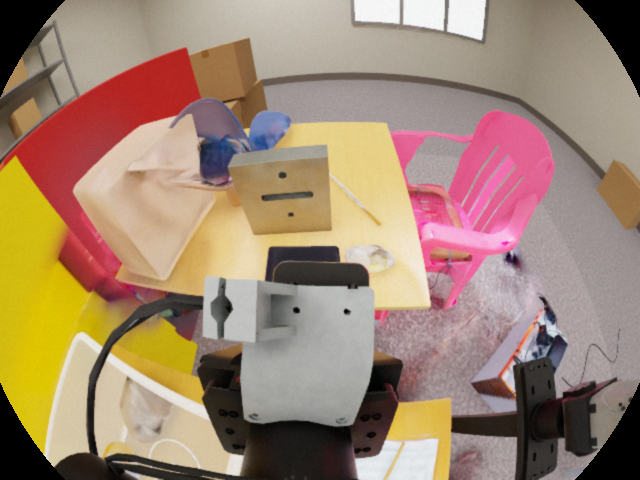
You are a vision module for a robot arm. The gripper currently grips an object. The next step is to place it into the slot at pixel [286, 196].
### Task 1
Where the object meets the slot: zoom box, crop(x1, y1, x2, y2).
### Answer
crop(220, 120, 390, 290)
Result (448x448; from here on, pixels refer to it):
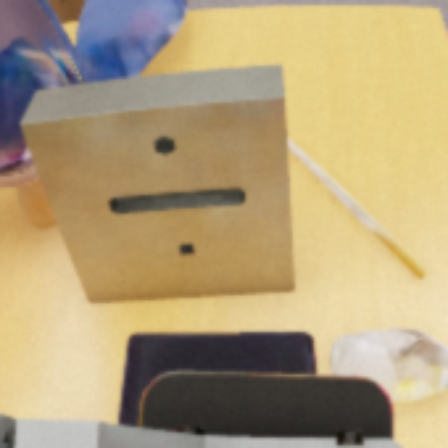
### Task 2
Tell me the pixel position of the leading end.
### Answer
(220, 335)
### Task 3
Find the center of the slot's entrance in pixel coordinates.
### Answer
(176, 201)
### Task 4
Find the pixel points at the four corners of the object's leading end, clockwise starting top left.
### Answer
(129, 330), (311, 329), (309, 341), (132, 342)
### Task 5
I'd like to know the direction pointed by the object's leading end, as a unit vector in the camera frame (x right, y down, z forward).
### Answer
[-0.03, -0.77, 0.63]
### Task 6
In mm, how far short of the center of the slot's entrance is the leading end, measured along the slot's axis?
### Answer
115.7 mm
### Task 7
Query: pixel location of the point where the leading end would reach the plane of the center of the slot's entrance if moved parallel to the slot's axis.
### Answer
(228, 162)
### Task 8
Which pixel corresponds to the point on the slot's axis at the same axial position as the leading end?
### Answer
(155, 372)
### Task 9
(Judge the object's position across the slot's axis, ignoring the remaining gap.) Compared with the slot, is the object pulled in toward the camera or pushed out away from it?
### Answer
Pulled in
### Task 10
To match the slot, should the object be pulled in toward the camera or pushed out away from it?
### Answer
Pushed out
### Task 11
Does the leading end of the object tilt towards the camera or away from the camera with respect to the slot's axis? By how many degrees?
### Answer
0°
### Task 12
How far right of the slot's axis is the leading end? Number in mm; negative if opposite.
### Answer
26.5
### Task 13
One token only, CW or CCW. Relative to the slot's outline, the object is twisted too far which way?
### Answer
CW
